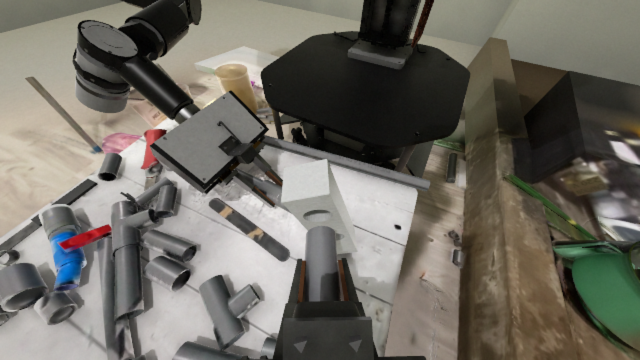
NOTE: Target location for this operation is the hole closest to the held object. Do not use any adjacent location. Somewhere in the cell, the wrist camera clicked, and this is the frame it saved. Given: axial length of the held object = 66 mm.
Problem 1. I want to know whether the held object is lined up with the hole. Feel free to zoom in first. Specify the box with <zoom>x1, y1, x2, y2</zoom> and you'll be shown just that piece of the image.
<zoom>260, 190, 410, 340</zoom>
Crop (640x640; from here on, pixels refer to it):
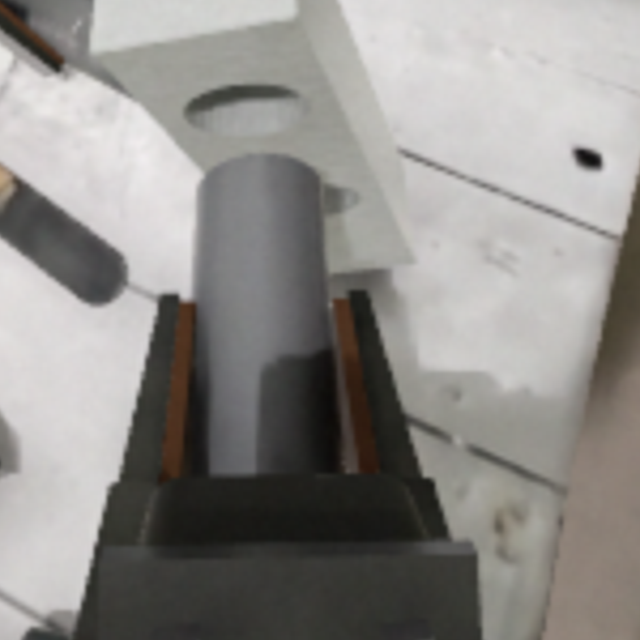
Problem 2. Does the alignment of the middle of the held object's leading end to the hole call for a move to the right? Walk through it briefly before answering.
Leading end at (259, 190), hole at (247, 111)
Gap along the axis ≈ 17.6 mm
Pushed straight in, it lands at (256, 117)
Its miss has a component of 9.4 px to the right
Scale that way ≈ 4.3 px/mm
Offset = 9.4 / 4.3 = 2.2 mm
Answer: No
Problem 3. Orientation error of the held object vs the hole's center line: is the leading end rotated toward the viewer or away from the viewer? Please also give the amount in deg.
Away, 15 degrees
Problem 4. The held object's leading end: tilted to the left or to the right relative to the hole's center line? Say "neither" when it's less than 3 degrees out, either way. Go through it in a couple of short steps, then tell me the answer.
Leading end at (259, 190)
50 mm back along its center line: (266, 427)
If it were straight, that would be at (269, 447)
The difference has a component of 2.4 px to the left
At about 5.46 px/mm, that's 2.4 / 5.46 = 0.4 mm
Its tail end leans asin(0.4 / 50) = 0° that way
Answer: neither
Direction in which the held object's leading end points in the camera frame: [-0.02, -0.63, 0.78]
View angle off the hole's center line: 65 degrees
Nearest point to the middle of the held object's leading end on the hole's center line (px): (249, 185)
